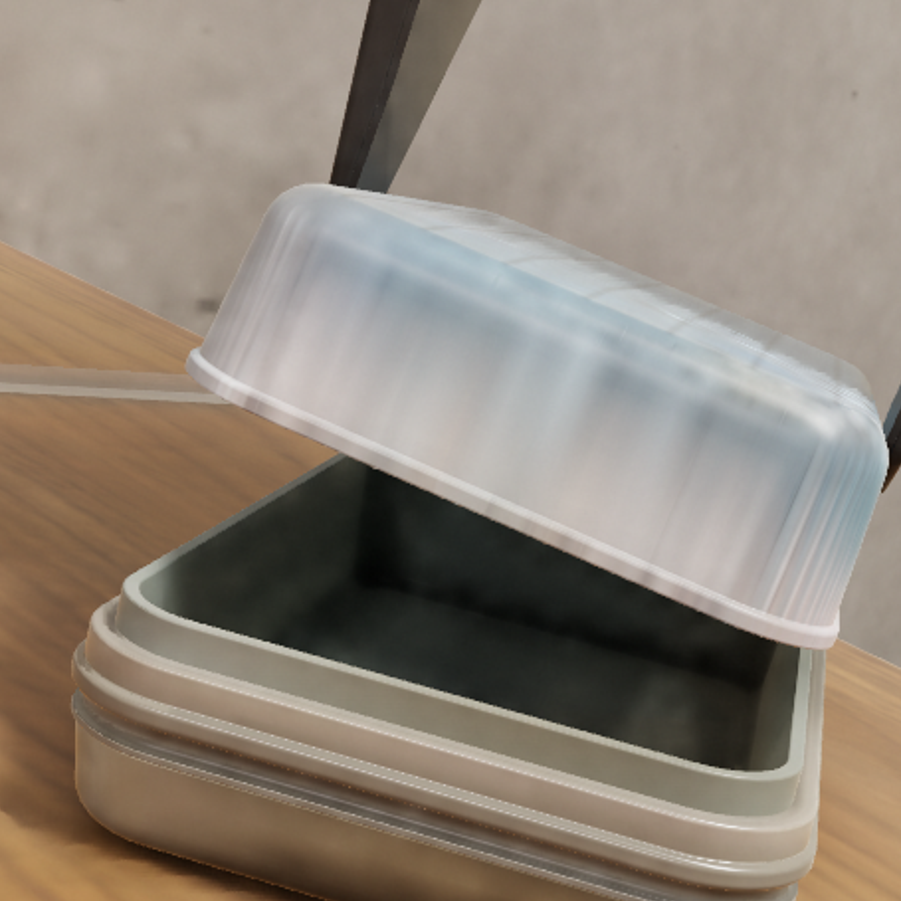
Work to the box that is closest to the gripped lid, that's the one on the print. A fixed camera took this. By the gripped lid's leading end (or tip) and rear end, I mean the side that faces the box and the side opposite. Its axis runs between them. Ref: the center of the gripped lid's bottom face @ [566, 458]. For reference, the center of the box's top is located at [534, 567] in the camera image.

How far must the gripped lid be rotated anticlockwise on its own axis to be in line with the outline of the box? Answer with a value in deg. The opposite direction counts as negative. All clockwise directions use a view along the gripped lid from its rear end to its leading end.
0.8
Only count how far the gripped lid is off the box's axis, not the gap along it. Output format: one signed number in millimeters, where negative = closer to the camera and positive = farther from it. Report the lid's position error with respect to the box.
15
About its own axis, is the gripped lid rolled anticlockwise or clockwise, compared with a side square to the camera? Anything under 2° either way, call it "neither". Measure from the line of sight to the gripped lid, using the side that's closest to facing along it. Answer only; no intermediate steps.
clockwise
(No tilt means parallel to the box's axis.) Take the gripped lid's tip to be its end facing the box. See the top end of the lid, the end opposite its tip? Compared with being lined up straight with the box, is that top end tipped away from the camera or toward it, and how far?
Away from the camera, 2.4 degrees.
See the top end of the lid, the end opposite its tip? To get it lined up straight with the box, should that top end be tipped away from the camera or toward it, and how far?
Toward the camera, 2.4 degrees.
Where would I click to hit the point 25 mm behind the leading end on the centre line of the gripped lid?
[637, 287]
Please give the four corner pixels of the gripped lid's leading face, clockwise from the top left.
[149, 369], [406, 331], [834, 515], [832, 671]
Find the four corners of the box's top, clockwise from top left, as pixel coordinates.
[86, 597], [373, 429], [822, 548], [804, 799]
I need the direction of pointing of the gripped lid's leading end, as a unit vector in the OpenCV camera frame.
[-0.38, 0.92, 0.12]
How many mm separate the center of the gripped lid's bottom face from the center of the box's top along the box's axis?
12 mm
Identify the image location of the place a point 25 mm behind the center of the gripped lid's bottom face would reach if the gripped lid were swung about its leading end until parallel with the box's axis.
[609, 279]
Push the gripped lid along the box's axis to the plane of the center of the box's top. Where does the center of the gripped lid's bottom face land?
[545, 542]
